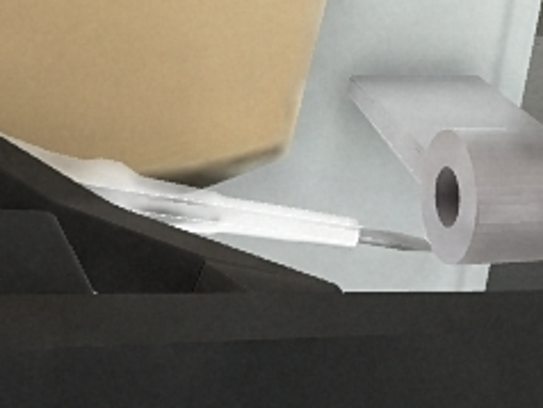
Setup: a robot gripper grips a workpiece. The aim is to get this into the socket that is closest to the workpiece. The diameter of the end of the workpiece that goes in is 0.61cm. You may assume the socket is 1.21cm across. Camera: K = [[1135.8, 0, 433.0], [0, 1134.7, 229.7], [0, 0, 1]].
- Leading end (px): [428, 245]
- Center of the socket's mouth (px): [447, 197]
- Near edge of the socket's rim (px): [459, 196]
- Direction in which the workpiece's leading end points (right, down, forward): [0.86, 0.13, 0.49]
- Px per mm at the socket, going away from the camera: 2.1
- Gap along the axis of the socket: 4.5 mm
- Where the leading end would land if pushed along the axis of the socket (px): [449, 244]

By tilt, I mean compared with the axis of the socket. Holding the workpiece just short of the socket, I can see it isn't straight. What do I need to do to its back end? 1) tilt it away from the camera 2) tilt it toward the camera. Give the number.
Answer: 1

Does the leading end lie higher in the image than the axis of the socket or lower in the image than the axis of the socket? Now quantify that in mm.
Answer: Lower, 9.4 mm

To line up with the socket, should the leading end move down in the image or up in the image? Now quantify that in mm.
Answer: Up, 9.4 mm

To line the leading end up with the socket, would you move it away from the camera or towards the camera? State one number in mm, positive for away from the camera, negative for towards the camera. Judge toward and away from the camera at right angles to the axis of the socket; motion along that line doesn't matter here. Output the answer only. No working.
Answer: 0.2

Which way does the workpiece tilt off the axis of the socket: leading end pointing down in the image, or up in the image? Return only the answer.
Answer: Down

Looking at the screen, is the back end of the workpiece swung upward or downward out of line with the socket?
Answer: upward
